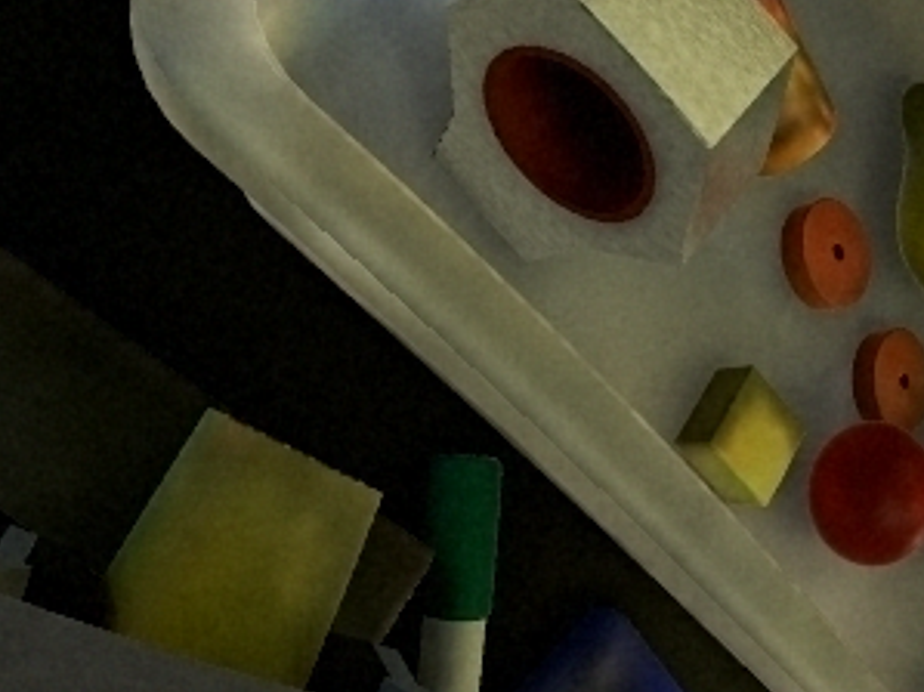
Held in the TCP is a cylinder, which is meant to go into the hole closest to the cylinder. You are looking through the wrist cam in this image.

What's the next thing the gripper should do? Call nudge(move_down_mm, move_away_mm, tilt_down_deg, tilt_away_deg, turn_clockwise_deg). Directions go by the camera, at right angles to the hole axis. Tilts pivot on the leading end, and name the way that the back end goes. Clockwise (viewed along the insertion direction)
nudge(-7.3, 7.1, -20, -10, 0)
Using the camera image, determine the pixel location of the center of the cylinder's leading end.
(295, 450)
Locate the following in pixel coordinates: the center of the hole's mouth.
(565, 137)
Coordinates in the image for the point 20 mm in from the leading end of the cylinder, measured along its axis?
(241, 557)
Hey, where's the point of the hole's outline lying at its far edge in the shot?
(530, 173)
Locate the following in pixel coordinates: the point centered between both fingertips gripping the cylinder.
(191, 626)
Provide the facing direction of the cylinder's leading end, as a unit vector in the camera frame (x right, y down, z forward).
[0.45, -0.89, 0.08]
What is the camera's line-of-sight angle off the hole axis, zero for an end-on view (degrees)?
54 degrees
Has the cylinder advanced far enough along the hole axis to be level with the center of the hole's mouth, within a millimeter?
no
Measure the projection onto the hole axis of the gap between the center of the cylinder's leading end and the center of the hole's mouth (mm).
86 mm
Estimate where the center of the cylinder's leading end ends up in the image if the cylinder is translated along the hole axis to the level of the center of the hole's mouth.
(605, 149)
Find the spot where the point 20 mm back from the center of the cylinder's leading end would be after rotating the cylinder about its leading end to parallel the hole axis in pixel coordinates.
(207, 534)
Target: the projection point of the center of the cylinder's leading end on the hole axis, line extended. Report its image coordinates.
(260, 423)
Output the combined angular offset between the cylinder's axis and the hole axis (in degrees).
22 degrees
